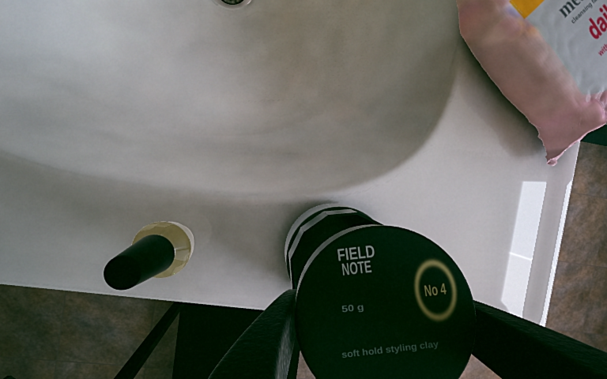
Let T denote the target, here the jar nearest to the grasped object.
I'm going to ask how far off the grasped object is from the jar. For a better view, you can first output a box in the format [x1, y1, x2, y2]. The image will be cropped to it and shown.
[240, 129, 490, 379]
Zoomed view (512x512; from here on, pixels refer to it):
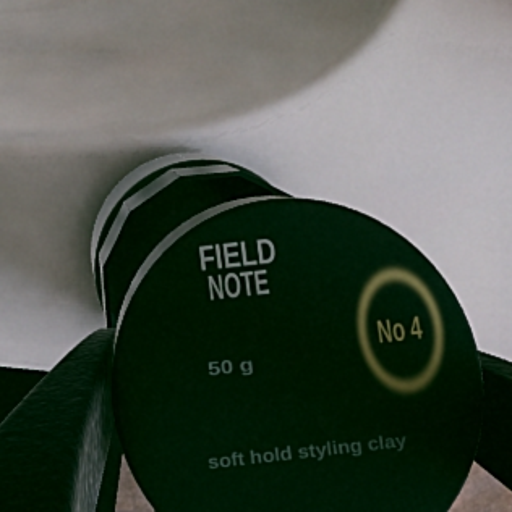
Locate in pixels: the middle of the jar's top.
(217, 286)
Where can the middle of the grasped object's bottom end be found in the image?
(273, 355)
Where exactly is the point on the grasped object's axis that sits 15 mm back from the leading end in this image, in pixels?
(291, 378)
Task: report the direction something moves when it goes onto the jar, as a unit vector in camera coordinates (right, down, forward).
[-0.11, -0.05, 0.99]
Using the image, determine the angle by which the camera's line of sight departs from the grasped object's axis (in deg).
21 degrees
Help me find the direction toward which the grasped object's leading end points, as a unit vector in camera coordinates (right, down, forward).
[0.00, 0.11, 0.99]
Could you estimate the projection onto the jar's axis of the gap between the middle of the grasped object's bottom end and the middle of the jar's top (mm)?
30 mm
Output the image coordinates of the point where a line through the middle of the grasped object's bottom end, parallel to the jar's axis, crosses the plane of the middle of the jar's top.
(234, 307)
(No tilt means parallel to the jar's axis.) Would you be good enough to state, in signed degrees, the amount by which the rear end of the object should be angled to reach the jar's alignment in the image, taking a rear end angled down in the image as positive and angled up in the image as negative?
+9°
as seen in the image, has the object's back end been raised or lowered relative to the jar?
it's been raised.
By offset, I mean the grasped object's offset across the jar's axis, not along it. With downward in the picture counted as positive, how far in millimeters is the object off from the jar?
+6 mm
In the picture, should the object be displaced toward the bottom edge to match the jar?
No
